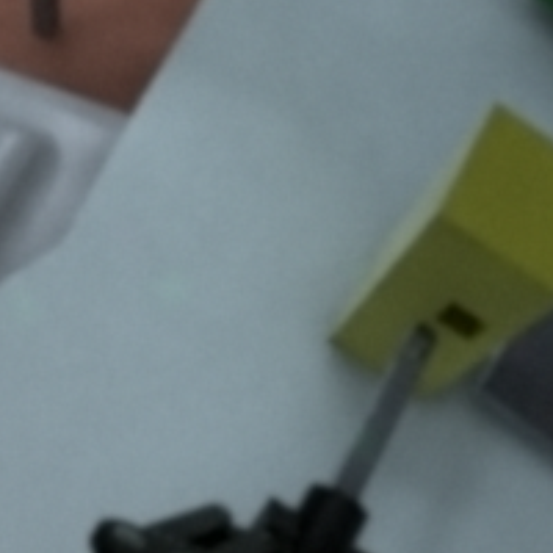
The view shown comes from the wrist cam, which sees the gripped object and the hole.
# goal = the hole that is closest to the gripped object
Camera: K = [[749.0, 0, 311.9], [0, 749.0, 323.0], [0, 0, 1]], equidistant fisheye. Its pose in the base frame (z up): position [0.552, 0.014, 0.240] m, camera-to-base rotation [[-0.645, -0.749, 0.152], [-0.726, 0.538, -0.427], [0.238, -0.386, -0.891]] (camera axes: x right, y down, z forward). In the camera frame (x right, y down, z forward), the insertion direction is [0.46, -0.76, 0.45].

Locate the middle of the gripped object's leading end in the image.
(425, 328)
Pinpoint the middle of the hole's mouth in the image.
(461, 322)
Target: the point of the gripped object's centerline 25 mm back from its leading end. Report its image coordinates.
(390, 398)
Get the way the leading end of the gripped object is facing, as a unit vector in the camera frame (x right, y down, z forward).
[0.45, -0.75, 0.48]
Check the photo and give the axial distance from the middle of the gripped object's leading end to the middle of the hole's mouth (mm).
7
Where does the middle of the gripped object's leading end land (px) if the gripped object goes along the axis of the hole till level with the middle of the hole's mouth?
(435, 308)
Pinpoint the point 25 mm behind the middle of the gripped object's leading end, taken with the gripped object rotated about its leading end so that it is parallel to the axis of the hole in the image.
(389, 399)
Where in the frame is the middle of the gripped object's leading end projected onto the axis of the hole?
(452, 342)
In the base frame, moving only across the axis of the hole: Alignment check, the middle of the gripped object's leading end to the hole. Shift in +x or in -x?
-x
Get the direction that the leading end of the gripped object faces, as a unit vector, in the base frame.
[0.35, -0.94, -0.03]
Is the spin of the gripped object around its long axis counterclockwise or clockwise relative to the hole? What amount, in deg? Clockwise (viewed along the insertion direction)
Hard to tell from this view: probably between 36 degrees clockwise and 8 degrees counterclockwise. A closer look or another angle would help.
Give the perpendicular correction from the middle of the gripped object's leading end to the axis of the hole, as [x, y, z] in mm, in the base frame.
[-8.0, -3.0, 1.2]
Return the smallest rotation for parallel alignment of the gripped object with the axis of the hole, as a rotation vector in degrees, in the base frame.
[-2, -1, 0]
